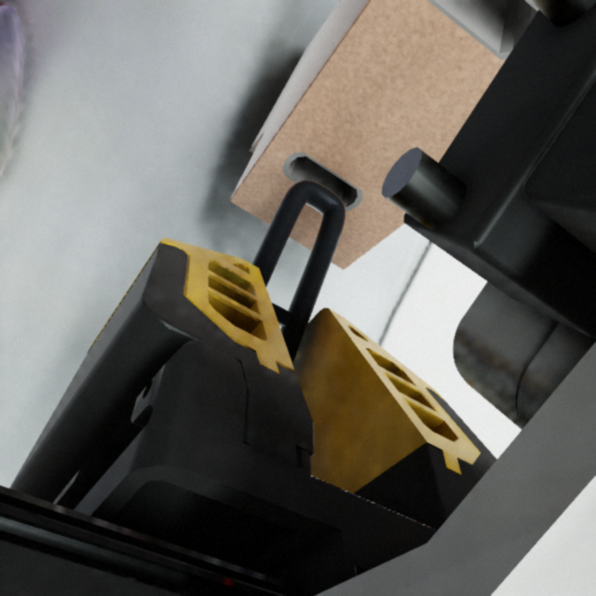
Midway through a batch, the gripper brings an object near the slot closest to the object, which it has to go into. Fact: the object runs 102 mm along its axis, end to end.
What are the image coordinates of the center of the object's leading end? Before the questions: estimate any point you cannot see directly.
(323, 188)
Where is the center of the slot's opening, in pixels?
(322, 183)
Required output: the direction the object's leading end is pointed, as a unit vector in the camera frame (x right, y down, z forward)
[0.36, -0.88, 0.32]
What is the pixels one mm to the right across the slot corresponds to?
3.3
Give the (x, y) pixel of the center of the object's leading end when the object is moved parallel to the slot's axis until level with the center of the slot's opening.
(326, 180)
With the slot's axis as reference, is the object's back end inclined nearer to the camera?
no
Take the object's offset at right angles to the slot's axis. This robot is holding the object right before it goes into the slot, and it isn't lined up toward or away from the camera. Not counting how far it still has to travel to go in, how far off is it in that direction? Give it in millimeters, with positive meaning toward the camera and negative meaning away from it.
+2 mm
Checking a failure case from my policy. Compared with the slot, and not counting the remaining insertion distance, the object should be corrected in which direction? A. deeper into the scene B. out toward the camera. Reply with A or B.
A
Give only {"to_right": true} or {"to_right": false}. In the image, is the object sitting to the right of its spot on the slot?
{"to_right": true}
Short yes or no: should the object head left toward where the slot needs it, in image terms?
Yes
